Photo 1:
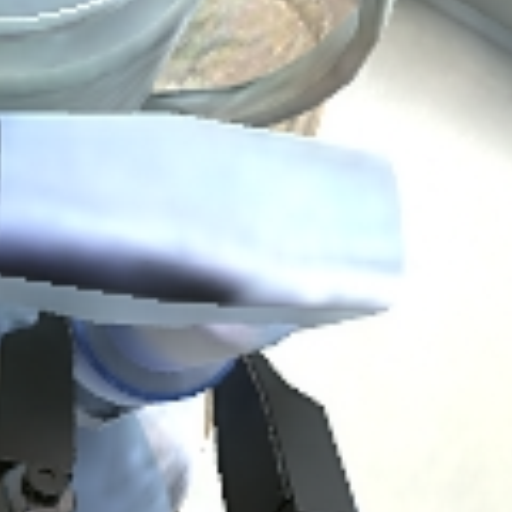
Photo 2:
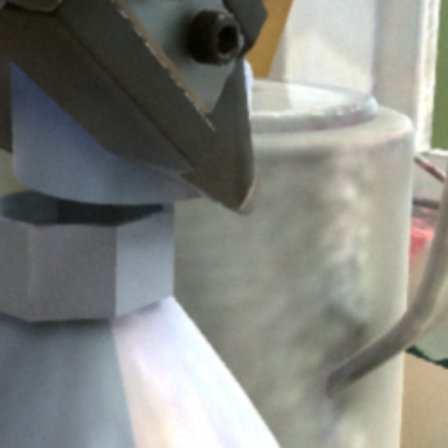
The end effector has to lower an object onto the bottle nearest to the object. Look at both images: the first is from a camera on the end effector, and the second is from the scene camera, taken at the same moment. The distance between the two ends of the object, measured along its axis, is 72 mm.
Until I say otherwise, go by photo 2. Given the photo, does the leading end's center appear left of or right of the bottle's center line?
right

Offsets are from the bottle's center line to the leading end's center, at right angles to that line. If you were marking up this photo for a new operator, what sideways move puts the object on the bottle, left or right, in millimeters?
Left, 7.1 mm

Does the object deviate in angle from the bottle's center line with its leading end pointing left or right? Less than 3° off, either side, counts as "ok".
ok

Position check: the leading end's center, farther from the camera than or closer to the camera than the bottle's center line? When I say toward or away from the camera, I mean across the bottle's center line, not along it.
farther

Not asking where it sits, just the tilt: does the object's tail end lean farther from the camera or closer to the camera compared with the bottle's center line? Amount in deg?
closer, 7°
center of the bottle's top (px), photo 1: x=102, y=351
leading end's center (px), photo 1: x=136, y=320
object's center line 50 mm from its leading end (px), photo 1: x=245, y=272
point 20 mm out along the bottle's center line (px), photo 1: x=127, y=326
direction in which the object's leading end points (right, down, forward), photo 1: [-0.37, 0.35, 0.86]
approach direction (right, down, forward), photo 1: [-0.32, 0.46, 0.83]
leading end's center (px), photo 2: x=135, y=164
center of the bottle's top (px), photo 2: x=82, y=204
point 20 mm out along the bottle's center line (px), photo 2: x=82, y=62
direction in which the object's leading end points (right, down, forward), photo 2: [-0.09, 0.96, 0.26]
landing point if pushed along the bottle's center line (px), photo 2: x=134, y=199
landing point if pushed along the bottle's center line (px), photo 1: x=129, y=326
